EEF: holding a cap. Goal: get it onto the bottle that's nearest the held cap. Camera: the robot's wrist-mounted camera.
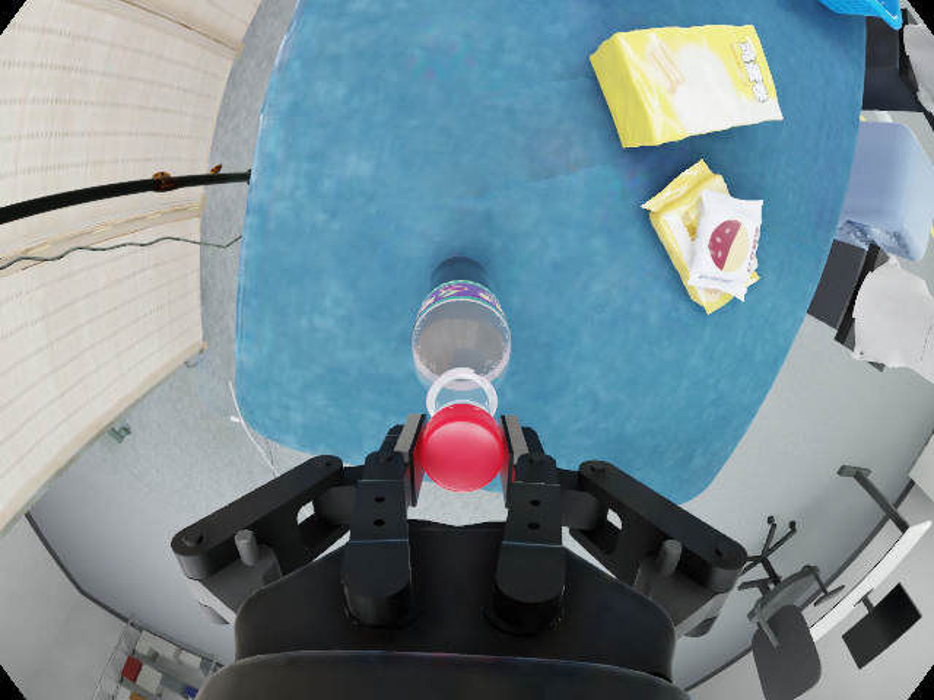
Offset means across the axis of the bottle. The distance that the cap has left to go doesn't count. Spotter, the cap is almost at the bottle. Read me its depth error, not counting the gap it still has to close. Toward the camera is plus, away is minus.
+3.1 mm
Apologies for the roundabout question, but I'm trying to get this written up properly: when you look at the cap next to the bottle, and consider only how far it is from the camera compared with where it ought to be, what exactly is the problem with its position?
It's too close to the camera
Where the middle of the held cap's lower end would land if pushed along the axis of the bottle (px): [462, 417]
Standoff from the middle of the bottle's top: 16.1 mm
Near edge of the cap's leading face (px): [462, 403]
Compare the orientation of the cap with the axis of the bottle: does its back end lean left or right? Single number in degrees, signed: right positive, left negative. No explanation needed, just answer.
0
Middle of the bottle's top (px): [462, 423]
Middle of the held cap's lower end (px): [462, 440]
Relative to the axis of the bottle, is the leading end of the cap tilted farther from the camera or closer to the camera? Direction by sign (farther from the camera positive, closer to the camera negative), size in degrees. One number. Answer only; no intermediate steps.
18
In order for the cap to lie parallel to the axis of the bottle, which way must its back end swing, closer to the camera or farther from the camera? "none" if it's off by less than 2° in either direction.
Farther
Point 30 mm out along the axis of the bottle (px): [462, 470]
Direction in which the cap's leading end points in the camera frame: [-0.01, -0.12, 0.99]
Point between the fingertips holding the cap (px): [462, 442]
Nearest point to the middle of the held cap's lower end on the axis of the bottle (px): [462, 447]
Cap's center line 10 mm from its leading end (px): [462, 450]
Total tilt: 18°
